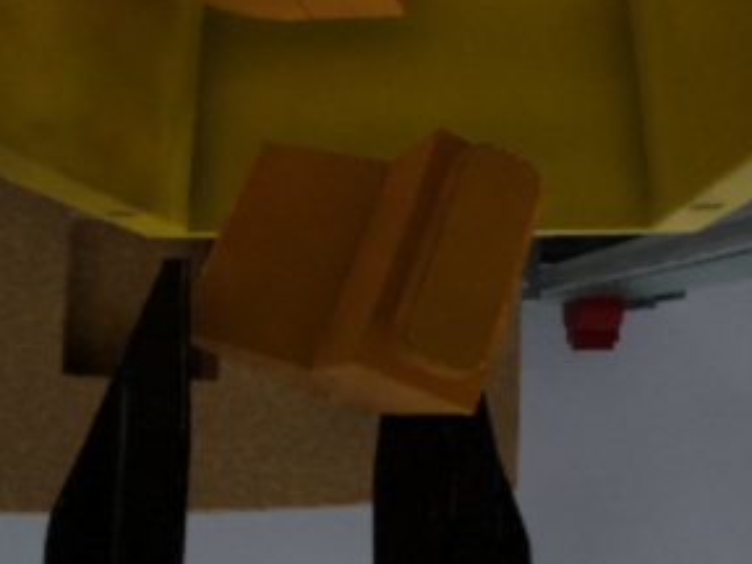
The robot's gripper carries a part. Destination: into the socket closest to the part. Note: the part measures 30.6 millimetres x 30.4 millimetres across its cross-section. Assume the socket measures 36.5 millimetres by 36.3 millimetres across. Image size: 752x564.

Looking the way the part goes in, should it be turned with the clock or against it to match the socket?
Against it
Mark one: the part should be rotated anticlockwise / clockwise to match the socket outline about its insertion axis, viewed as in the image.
anticlockwise
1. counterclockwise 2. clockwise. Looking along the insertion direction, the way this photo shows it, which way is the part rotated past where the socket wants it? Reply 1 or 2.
2
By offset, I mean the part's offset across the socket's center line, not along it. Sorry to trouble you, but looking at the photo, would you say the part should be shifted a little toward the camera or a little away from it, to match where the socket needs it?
toward
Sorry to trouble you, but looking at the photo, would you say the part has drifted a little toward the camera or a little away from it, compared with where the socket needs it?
away
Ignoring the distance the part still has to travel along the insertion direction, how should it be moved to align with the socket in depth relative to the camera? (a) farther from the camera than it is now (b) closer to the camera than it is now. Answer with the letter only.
b
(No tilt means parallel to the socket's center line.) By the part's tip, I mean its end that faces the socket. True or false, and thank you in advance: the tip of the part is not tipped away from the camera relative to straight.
False
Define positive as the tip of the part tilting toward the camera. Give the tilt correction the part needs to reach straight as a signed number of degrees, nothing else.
13
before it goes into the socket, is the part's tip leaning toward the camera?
no
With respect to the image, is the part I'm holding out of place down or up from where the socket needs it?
down
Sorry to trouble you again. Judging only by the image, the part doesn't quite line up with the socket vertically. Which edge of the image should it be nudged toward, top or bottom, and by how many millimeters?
Top, 1.2 mm
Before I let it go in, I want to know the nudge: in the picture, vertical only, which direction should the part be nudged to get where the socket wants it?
Up
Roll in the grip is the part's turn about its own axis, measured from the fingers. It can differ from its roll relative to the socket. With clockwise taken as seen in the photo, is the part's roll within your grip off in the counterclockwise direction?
No
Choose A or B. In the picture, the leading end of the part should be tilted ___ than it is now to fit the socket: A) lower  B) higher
B
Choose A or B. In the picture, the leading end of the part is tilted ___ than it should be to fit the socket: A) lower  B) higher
A
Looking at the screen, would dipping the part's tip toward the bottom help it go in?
No
